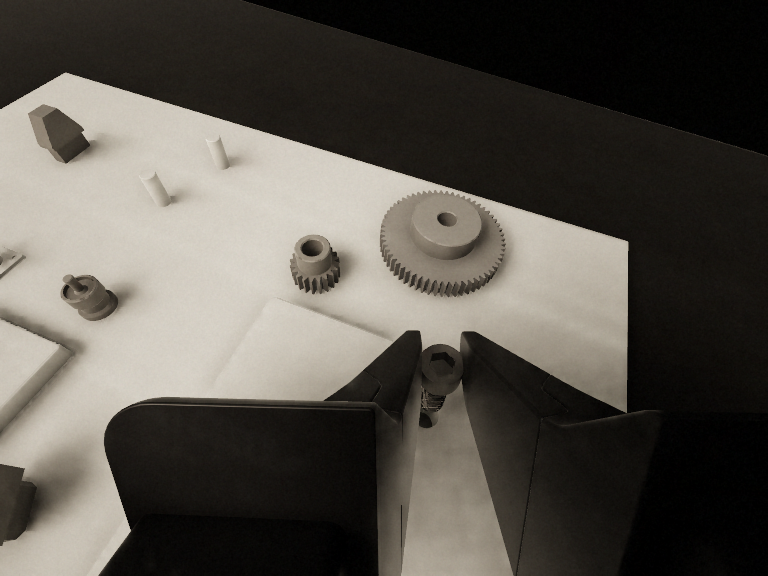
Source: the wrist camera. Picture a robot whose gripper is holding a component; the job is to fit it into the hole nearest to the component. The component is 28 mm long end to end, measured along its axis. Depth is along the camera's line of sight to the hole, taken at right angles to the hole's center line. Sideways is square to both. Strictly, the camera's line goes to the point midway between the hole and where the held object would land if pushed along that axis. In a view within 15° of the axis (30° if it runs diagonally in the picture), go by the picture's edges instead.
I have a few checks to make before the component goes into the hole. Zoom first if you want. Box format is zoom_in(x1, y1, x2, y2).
zoom_in(370, 350, 480, 460)
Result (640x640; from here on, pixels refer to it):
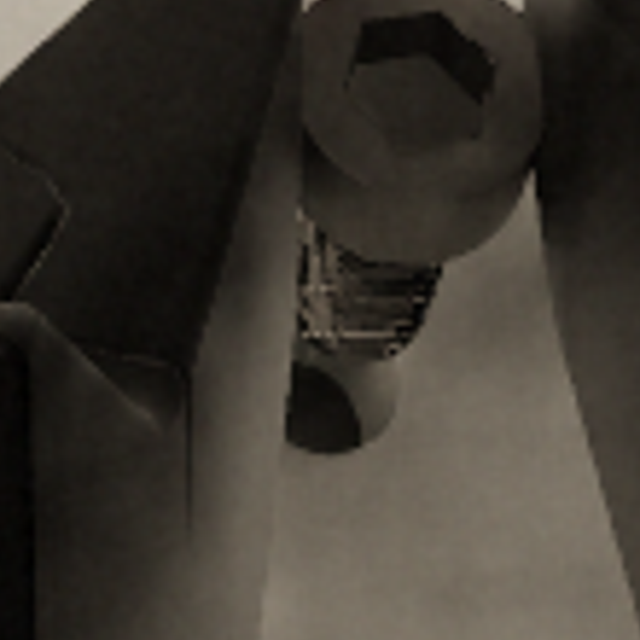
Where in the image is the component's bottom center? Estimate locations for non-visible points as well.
x=355, y=294
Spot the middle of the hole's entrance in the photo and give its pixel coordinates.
x=325, y=375
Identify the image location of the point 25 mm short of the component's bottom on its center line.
x=411, y=107
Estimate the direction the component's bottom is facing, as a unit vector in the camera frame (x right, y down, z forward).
[-0.01, 0.61, 0.79]
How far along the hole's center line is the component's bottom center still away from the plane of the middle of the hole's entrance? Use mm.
8.9 mm
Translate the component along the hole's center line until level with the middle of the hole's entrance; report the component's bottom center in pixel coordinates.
x=331, y=336
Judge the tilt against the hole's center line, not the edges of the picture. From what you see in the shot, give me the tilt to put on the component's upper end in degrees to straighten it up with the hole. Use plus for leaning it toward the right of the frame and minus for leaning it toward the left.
4.8°
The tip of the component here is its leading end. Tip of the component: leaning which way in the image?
Right
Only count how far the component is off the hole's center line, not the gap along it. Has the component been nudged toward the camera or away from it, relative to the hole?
Away from it
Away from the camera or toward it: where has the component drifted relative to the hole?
Away from it
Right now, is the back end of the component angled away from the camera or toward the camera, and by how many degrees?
Away from the camera, 2.0 degrees
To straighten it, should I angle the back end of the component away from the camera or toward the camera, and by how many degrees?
Toward the camera, 2.0 degrees
